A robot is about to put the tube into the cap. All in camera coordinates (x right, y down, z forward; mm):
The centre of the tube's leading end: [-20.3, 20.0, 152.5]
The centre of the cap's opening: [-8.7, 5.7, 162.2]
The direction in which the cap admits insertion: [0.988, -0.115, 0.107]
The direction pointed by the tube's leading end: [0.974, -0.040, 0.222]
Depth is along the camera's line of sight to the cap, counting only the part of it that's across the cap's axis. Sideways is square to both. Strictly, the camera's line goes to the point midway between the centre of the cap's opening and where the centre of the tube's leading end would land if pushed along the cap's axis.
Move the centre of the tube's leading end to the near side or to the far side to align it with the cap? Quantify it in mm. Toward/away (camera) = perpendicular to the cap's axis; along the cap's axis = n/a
far side, 7.3 mm
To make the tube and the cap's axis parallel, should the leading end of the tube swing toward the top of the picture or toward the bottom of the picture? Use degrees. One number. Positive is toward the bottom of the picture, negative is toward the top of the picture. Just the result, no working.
-4
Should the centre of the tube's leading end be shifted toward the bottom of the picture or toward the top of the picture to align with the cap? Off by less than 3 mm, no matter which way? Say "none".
up
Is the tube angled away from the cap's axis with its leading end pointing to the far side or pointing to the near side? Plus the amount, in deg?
far side, 7 degrees
